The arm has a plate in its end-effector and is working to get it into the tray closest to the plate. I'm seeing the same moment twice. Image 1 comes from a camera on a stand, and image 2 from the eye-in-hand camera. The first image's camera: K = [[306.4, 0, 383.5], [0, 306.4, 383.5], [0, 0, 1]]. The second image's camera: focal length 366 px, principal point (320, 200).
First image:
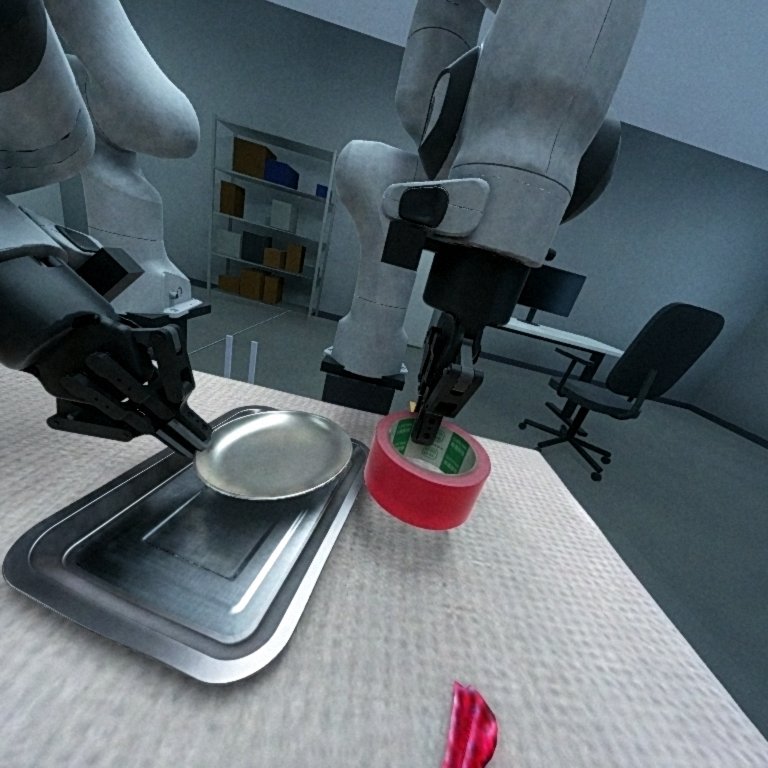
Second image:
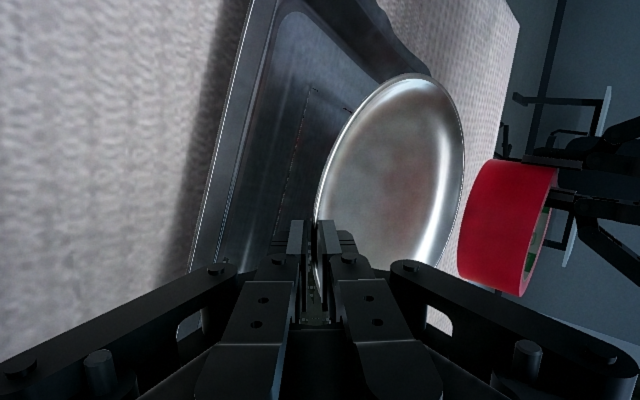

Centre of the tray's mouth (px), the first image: (249, 485)
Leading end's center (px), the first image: (279, 456)
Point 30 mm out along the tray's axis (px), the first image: (252, 458)
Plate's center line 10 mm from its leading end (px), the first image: (279, 447)
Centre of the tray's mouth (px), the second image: (335, 236)
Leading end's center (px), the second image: (386, 202)
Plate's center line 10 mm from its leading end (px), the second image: (401, 206)
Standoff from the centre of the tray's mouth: 20 mm
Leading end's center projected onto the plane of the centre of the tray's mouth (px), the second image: (356, 195)
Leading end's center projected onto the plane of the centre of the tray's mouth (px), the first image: (276, 472)
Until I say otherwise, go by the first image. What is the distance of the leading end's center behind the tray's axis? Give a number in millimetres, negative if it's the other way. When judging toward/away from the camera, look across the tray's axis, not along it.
17
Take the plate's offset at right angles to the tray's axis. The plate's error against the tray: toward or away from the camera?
Away
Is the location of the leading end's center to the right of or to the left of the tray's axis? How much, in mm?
Right, 23 mm
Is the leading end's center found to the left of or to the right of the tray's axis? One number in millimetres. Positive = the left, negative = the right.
-23
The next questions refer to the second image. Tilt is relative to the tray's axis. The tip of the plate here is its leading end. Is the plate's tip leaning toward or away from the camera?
It's leaning away from the camera.
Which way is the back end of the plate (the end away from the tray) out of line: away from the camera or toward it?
Toward it
